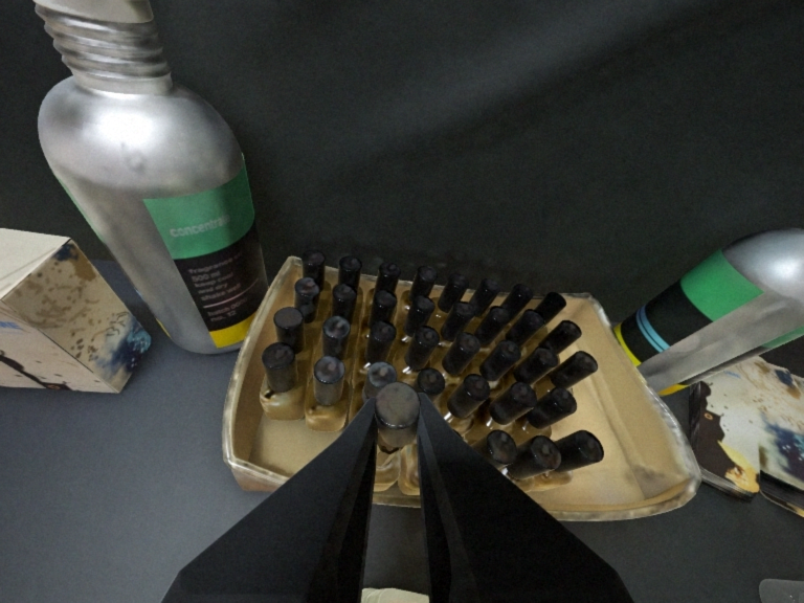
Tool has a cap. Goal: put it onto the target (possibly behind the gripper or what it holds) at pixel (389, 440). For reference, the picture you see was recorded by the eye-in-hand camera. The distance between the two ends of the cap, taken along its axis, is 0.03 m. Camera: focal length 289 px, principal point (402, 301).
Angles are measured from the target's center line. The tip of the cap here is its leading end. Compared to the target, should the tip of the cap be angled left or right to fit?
Left.
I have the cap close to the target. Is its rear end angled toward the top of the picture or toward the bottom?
Bottom
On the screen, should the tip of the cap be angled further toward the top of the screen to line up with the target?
No
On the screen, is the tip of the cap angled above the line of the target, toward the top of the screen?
Yes
